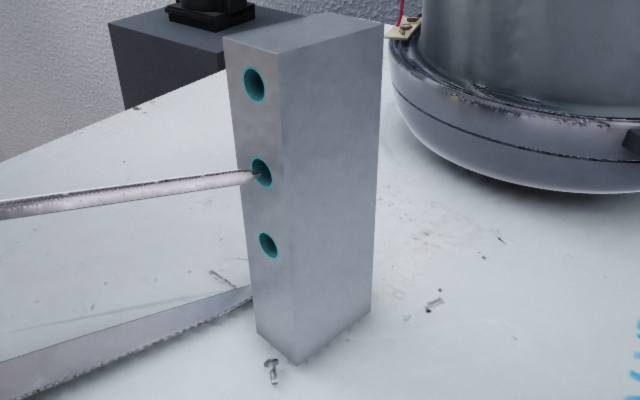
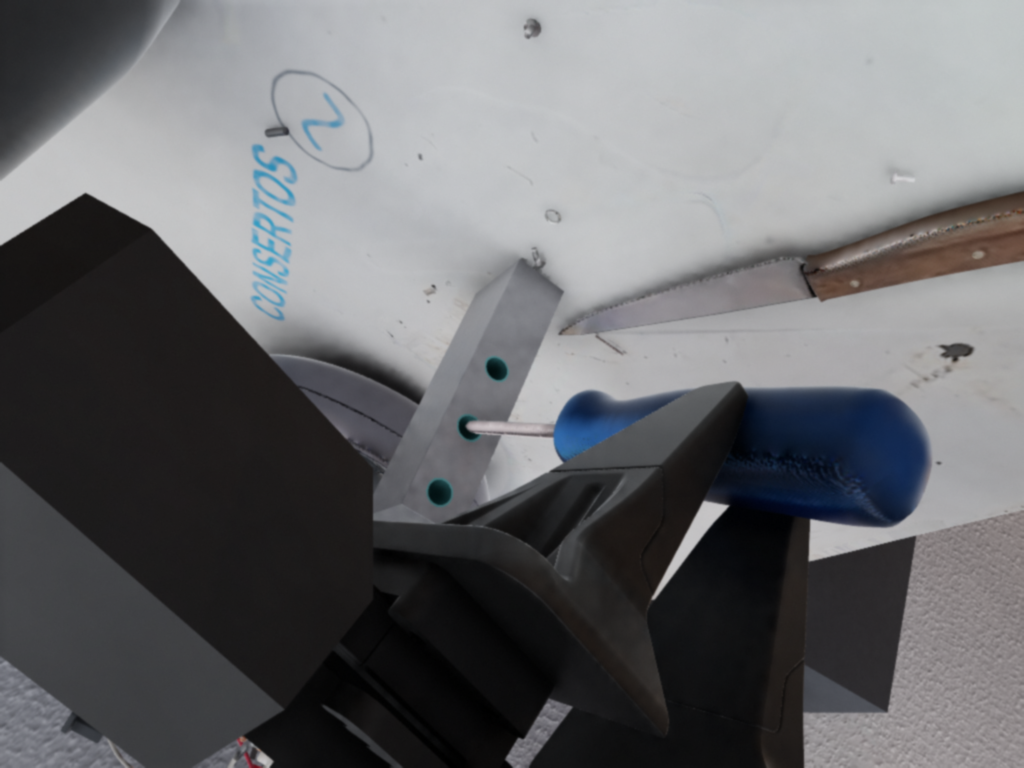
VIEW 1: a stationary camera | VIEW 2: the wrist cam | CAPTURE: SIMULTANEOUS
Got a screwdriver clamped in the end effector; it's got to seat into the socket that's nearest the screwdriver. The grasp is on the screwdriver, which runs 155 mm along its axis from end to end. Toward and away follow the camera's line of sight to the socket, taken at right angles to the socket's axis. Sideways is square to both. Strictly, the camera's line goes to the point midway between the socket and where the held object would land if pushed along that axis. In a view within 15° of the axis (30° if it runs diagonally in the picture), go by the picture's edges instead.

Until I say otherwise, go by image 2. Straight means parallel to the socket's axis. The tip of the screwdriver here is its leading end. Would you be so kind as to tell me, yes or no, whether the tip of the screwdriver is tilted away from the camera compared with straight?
Yes
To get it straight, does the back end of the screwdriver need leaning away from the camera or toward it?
Away from the camera
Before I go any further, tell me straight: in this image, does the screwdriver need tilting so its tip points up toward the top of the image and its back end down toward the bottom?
No
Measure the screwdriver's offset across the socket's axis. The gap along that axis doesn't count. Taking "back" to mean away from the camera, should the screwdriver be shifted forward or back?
back
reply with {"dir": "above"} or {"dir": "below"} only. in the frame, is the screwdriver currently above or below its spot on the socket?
{"dir": "above"}
